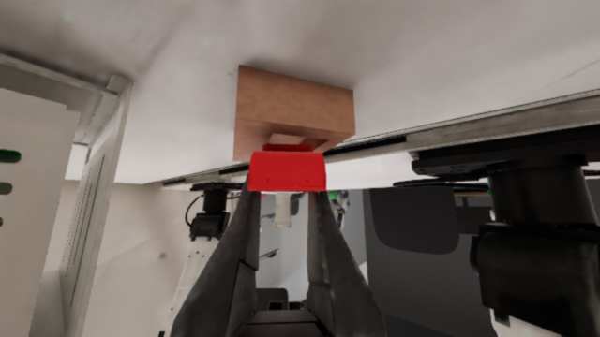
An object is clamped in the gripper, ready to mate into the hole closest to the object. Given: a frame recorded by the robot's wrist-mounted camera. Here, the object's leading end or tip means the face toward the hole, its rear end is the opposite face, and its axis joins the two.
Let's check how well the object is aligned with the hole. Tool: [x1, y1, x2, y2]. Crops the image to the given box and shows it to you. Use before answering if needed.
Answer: [230, 30, 440, 240]
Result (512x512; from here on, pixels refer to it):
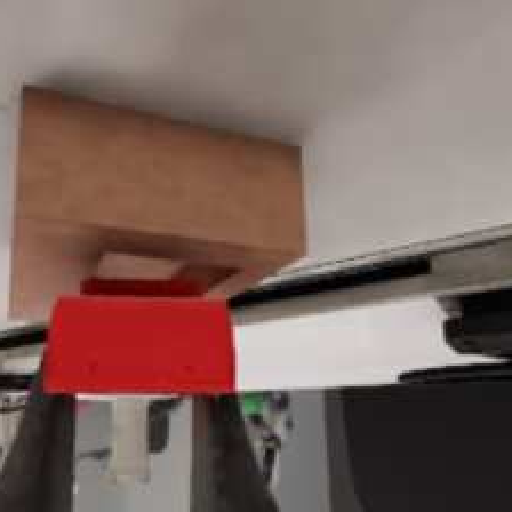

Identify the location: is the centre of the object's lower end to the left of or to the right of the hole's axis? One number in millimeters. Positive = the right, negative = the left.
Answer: 0.1

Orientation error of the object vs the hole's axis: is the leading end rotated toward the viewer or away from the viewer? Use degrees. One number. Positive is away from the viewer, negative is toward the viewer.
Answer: -3.3

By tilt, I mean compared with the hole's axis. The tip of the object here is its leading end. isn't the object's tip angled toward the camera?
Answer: yes

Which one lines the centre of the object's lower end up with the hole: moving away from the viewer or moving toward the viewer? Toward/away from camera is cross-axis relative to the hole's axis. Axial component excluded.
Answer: Away

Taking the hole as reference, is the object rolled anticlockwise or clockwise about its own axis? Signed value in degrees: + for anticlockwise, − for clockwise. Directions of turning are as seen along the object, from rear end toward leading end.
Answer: 15.6

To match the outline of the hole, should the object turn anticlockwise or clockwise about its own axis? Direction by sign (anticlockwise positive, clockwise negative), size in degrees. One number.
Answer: -15.6

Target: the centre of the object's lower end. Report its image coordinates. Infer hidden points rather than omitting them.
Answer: (141, 292)

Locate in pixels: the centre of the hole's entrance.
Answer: (141, 295)

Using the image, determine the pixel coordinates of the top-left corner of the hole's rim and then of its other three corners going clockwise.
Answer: (106, 252), (243, 268), (162, 321), (68, 314)

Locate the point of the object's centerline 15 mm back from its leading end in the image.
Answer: (141, 355)

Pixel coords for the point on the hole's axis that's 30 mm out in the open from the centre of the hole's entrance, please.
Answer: (140, 396)

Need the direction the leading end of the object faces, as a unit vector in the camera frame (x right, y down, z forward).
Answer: [0.00, -0.99, 0.13]

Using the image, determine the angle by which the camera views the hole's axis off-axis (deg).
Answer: 74.2 deg

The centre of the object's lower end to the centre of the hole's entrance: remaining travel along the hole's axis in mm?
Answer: 7.1 mm

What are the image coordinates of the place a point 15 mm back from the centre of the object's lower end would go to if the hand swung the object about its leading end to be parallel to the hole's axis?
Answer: (141, 355)

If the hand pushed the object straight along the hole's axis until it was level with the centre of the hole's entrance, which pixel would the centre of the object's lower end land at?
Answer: (142, 264)
